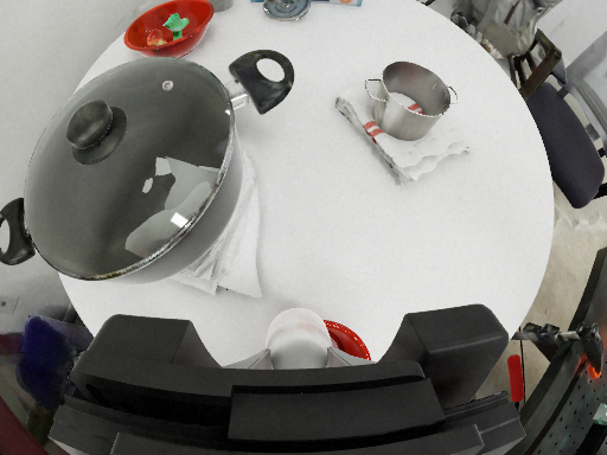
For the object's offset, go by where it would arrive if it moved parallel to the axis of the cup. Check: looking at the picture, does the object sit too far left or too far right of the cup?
Too far left

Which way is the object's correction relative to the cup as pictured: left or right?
Right

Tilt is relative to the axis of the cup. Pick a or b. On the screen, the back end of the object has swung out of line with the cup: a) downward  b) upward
a

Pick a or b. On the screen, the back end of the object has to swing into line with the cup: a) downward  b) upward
b

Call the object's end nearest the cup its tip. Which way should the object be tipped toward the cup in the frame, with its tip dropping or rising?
dropping

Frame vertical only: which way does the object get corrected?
Toward the bottom
